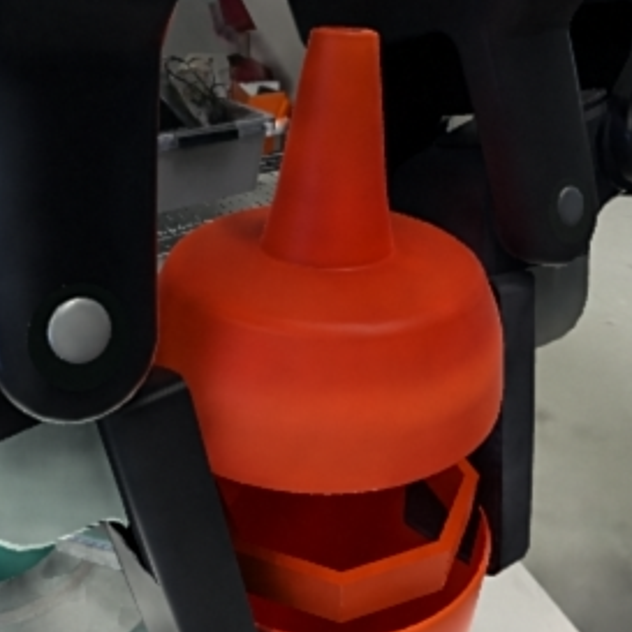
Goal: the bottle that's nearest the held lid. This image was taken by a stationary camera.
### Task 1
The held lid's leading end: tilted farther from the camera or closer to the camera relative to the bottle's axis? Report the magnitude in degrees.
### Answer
0°
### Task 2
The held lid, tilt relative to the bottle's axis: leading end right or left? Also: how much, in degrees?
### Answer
Left, 2°
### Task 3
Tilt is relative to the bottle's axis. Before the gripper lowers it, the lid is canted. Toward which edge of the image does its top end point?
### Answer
Right
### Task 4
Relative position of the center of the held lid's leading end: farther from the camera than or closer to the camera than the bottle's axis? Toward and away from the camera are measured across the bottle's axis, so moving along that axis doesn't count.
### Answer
Farther
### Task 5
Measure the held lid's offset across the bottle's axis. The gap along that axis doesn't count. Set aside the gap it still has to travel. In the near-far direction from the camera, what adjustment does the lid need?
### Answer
Move it nearer the camera.
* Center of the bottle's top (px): (339, 473)
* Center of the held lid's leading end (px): (319, 372)
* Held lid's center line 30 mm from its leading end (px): (335, 58)
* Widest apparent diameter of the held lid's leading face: 362 px
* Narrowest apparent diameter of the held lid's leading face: 211 px
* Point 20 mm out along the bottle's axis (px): (344, 304)
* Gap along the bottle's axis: 10.8 mm
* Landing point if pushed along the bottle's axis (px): (319, 455)
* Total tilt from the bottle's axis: 2°
